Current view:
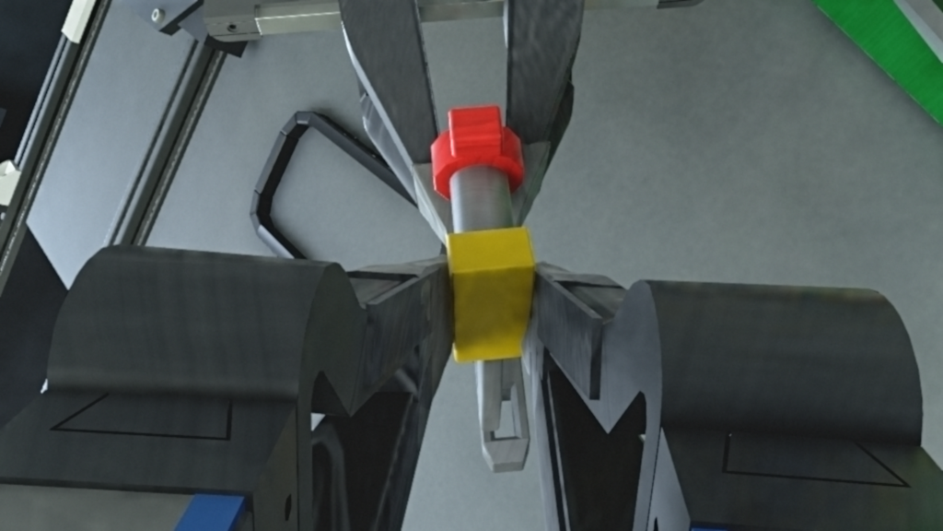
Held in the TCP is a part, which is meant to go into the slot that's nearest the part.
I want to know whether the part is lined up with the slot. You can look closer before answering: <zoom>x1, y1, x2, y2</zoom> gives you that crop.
<zoom>390, 330, 580, 520</zoom>
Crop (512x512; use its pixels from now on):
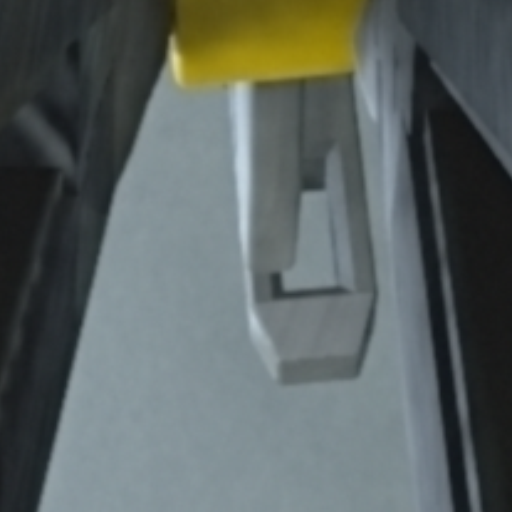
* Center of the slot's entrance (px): (305, 218)
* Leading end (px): (268, 250)
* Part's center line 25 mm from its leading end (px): (269, 34)
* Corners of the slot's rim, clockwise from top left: (267, 153), (330, 148), (345, 285), (280, 291)
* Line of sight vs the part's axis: 31°
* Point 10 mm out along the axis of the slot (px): (306, 169)
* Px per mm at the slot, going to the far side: 13.7
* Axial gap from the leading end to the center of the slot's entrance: 4 mm
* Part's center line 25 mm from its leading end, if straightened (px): (265, 116)
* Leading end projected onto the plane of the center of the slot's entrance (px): (268, 268)
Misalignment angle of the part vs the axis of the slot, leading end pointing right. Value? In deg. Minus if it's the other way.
-1
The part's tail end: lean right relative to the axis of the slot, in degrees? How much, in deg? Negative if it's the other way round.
1
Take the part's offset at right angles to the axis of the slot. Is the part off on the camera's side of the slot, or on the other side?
the camera's side
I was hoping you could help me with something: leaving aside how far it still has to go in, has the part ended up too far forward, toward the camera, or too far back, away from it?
forward
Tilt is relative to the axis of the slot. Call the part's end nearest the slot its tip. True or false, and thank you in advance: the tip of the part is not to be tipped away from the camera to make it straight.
False
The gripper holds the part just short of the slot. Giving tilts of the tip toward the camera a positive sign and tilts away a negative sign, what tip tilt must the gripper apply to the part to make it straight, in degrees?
-13°
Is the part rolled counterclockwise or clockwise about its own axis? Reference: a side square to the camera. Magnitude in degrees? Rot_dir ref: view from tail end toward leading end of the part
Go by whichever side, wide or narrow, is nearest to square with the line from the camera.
Counterclockwise, 7°
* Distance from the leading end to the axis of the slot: 4 mm
